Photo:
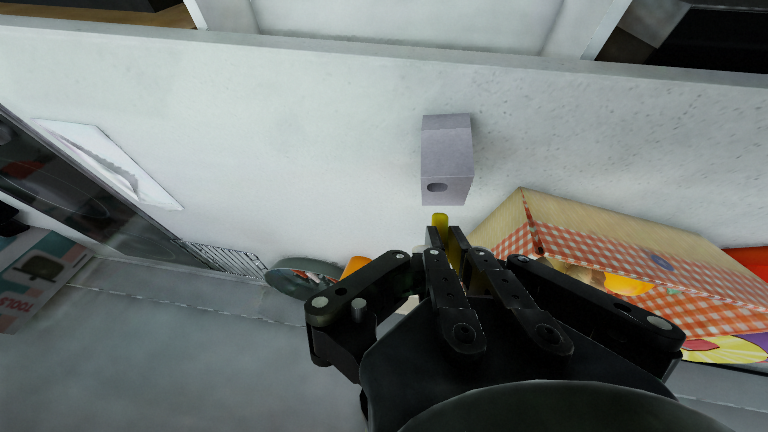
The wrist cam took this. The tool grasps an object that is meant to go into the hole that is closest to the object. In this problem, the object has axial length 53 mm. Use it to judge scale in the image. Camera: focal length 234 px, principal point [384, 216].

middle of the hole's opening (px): [437, 187]
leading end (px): [440, 214]
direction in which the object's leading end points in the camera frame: [0.09, -0.93, 0.35]
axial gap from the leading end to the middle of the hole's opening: 25.9 mm
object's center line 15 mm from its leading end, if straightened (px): [440, 233]
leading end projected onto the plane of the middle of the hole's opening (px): [439, 184]
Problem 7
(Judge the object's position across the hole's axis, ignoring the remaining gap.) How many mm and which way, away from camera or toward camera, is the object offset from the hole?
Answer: 5.9 mm toward the camera.
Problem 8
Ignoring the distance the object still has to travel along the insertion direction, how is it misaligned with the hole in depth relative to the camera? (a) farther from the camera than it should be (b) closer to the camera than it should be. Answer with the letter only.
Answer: b
